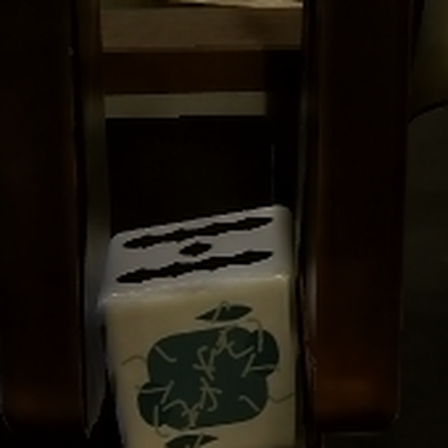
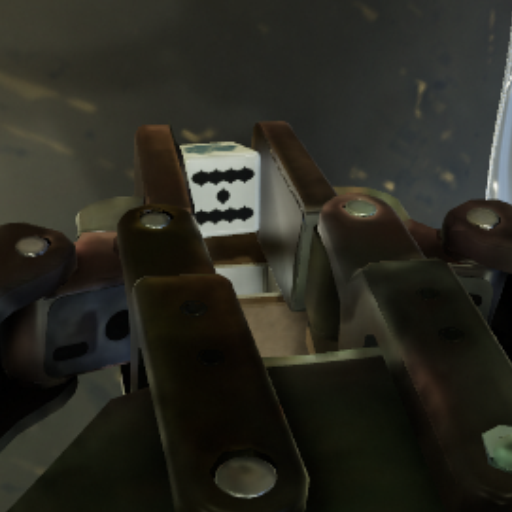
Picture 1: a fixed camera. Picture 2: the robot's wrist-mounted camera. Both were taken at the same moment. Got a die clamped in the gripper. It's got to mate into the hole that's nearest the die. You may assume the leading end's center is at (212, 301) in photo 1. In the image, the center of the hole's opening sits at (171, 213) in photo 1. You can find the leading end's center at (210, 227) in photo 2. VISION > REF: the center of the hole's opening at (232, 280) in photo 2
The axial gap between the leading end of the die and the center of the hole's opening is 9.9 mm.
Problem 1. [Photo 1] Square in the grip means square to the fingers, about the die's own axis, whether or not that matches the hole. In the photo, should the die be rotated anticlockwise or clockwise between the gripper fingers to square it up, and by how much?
It should be rotated 8° clockwise between the fingers.

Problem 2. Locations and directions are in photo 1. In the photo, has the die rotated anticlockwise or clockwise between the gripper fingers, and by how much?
It has rotated 8° anticlockwise between the fingers.

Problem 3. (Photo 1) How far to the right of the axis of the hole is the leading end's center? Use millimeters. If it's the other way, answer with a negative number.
4.1

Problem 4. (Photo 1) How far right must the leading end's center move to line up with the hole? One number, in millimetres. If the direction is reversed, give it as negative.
-4.1

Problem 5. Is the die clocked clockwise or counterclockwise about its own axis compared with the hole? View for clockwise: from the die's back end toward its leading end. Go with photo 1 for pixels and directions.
counterclockwise

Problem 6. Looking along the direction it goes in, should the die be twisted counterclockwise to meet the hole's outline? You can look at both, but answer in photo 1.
No.

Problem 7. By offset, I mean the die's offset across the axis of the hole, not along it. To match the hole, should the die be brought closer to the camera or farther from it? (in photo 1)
Closer

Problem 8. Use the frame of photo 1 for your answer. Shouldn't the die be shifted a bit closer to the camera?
Yes
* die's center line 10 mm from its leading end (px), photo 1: (210, 349)
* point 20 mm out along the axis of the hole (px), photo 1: (162, 302)
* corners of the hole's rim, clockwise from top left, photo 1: (70, 116), (275, 114), (269, 307), (75, 306)
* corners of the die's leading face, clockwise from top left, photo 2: (161, 221), (234, 215), (261, 233), (183, 240)
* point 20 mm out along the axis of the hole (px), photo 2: (233, 180)
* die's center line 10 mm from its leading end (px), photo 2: (209, 177)
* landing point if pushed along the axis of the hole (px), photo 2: (209, 275)
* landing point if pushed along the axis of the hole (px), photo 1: (214, 257)
